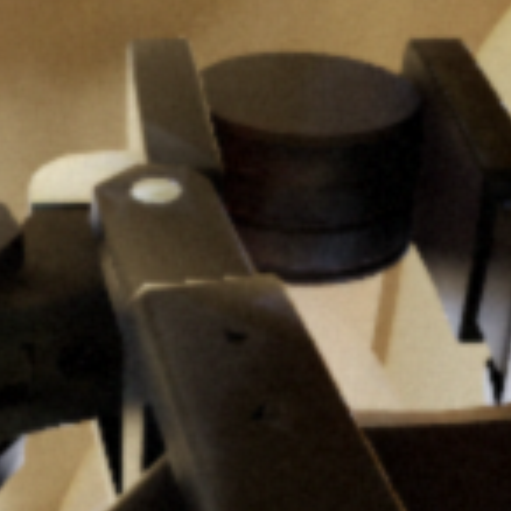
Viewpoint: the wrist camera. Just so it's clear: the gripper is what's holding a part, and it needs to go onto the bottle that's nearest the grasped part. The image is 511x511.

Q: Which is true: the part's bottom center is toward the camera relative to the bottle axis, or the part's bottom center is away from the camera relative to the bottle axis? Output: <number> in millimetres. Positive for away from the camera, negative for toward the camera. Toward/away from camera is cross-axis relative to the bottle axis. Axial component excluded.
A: -4.2
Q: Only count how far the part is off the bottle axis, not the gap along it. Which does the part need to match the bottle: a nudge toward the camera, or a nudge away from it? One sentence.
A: It needs a nudge away from the camera.
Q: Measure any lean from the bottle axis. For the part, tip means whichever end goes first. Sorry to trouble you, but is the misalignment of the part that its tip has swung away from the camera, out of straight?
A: No
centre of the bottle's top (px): (289, 255)
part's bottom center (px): (295, 230)
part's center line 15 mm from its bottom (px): (302, 120)
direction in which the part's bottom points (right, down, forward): [-0.02, 0.97, 0.26]
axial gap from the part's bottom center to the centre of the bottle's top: 7.4 mm
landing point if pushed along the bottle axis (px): (290, 275)
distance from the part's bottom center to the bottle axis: 4.2 mm
